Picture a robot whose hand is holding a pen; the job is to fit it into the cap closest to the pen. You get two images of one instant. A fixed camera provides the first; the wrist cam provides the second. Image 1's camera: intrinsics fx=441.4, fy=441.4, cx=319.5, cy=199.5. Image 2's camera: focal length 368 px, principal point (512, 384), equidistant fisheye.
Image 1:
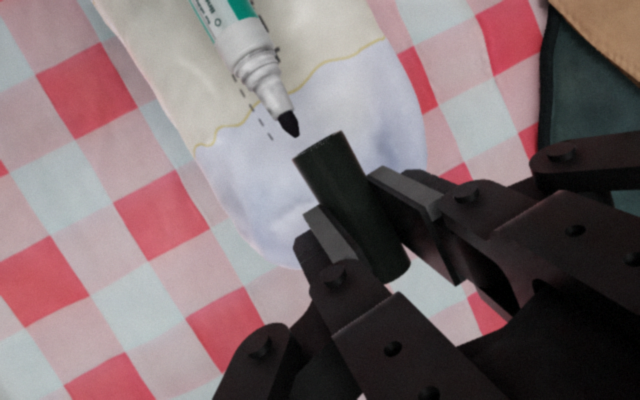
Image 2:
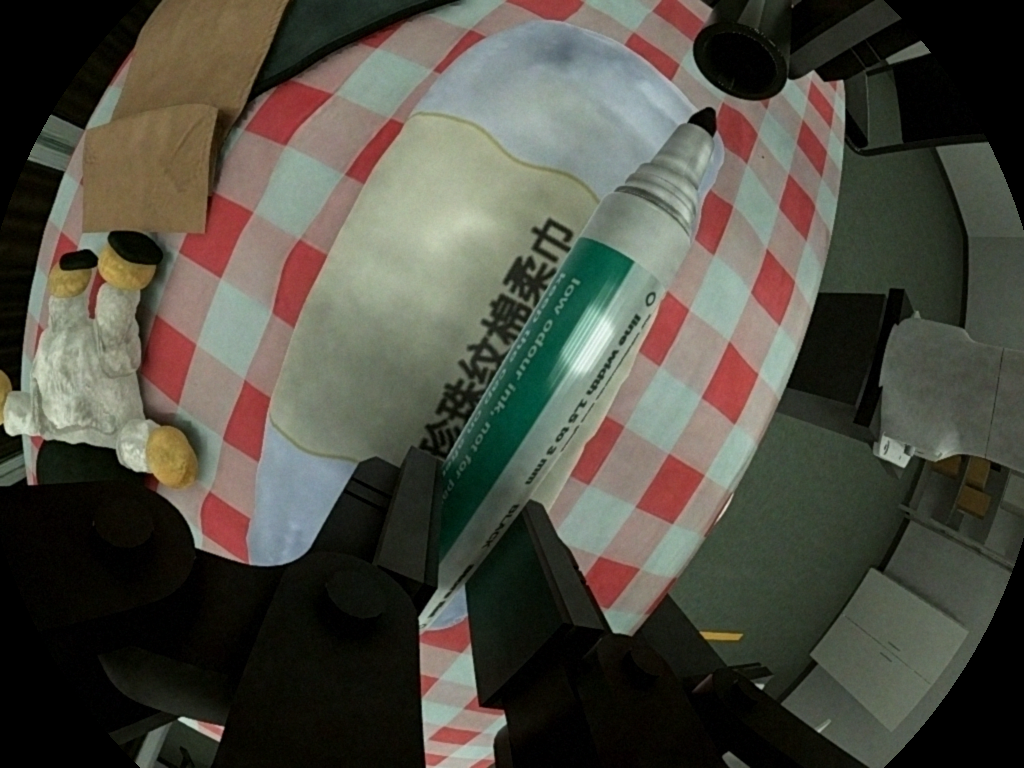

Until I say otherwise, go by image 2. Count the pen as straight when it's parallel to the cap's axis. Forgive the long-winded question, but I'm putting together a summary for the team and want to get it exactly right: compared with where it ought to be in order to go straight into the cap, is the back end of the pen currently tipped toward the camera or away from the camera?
Away

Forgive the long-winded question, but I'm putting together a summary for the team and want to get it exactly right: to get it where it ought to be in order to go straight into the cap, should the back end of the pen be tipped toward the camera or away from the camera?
Toward

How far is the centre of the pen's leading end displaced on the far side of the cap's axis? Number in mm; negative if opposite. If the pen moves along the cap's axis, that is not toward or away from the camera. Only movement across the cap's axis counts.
+9.7

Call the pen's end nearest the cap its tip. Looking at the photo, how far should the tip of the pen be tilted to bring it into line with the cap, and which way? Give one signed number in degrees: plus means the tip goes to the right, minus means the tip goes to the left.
-5°

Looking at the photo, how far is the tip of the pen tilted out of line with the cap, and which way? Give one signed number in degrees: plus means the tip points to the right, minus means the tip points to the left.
5°
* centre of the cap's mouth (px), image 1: (316, 144)
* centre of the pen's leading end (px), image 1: (297, 136)
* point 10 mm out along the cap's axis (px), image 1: (297, 112)
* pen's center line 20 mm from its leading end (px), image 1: (263, 79)
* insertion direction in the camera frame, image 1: [0.51, 0.85, 0.15]
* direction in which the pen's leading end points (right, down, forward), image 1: [0.50, 0.86, -0.01]
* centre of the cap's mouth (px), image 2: (739, 64)
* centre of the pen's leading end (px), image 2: (711, 109)
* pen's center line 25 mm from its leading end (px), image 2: (652, 212)
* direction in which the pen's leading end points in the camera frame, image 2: [0.50, -0.83, -0.23]
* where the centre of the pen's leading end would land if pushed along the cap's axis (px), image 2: (716, 96)
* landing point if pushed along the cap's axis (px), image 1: (304, 149)
